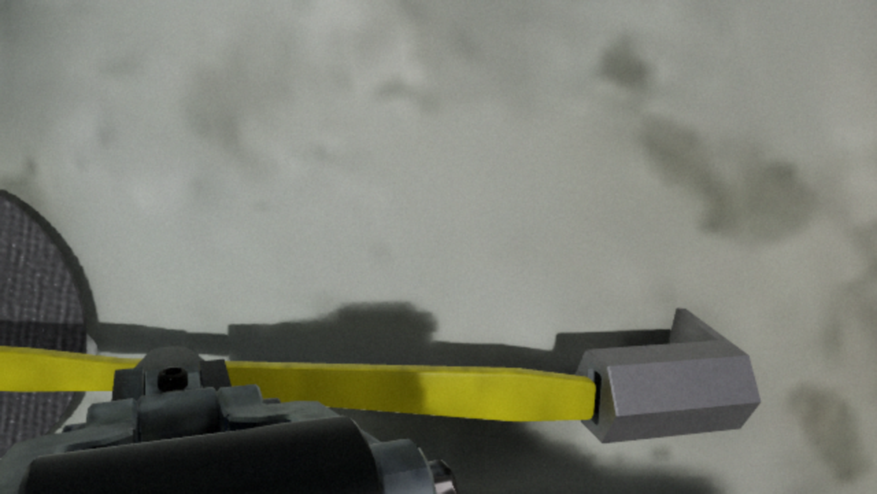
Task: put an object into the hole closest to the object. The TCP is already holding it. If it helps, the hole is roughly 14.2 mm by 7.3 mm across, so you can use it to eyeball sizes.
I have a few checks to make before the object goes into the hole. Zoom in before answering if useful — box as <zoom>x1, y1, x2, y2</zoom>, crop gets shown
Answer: <zoom>380, 244, 630, 494</zoom>
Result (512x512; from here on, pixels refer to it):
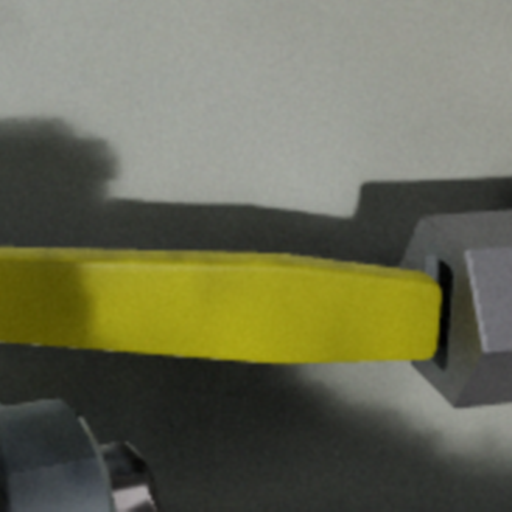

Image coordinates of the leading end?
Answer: x=434, y=316

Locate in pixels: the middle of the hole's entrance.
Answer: x=436, y=310

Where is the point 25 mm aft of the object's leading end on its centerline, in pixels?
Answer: x=241, y=305

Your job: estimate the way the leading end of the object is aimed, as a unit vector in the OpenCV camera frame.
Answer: [1.00, 0.07, 0.06]

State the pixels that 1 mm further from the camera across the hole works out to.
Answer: 3.5

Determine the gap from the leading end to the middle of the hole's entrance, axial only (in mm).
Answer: 2.1

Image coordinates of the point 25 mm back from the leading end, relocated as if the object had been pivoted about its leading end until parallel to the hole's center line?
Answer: x=249, y=332

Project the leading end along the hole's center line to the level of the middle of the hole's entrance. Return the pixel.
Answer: x=449, y=314

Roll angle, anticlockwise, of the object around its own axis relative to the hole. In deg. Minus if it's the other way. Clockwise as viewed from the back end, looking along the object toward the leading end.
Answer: 6

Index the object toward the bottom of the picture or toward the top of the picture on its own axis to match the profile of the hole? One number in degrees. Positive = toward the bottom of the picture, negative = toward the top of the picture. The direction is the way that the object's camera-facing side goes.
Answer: 6

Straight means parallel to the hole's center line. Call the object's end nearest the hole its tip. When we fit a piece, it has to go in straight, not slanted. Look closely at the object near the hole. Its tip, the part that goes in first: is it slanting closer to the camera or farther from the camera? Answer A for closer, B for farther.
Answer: A

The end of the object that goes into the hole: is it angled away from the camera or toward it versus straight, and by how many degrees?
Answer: Toward the camera, 8°

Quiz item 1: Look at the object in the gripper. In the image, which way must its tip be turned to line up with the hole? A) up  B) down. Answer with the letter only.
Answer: A

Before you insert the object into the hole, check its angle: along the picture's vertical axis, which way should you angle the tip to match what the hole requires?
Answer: Up

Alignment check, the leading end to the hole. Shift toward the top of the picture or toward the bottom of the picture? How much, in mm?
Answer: 0.7 mm up

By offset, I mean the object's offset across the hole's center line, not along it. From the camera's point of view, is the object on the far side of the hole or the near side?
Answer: The near side

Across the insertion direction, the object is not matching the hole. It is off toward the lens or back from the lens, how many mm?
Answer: Toward the lens, 3.4 mm.

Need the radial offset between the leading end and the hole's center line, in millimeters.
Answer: 3.5
